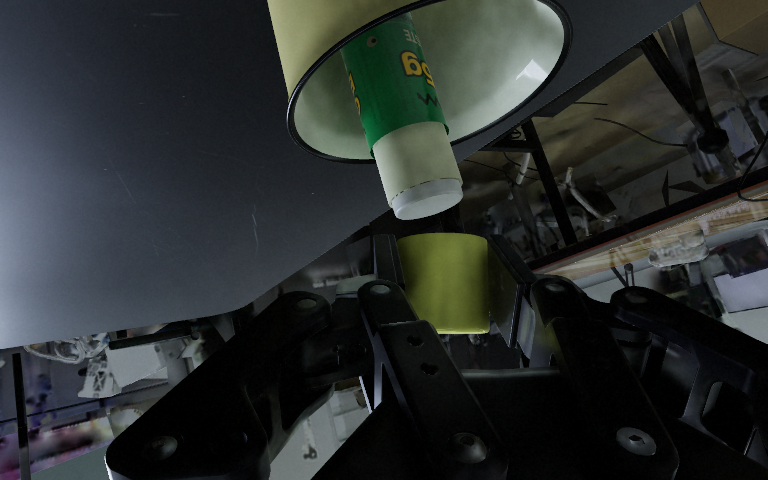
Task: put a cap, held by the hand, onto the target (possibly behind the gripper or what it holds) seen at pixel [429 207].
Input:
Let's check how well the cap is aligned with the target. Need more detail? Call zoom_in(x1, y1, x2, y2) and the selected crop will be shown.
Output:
zoom_in(320, 130, 540, 350)
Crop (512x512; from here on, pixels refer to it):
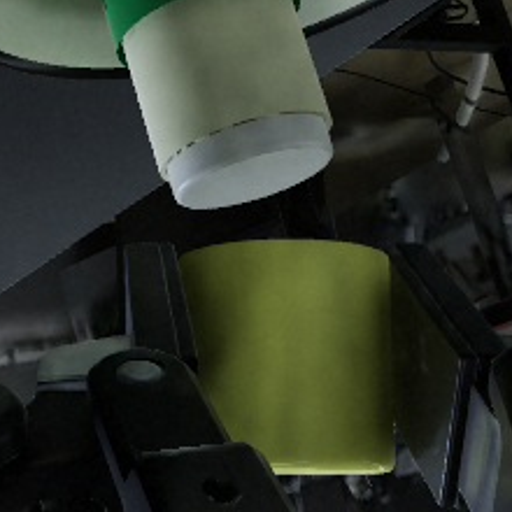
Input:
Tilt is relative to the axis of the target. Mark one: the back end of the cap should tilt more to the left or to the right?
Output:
right
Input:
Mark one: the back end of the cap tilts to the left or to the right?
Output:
left
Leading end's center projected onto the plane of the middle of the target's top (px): (254, 171)
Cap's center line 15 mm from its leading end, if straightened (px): (312, 361)
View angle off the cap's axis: 78.3 deg
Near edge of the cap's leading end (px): (275, 238)
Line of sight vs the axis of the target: 74.5 deg
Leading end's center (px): (281, 261)
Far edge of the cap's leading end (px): (287, 281)
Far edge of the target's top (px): (261, 199)
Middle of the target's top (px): (255, 180)
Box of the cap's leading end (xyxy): [177, 238, 388, 281]
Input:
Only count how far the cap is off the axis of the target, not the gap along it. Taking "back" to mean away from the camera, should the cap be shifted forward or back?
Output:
back
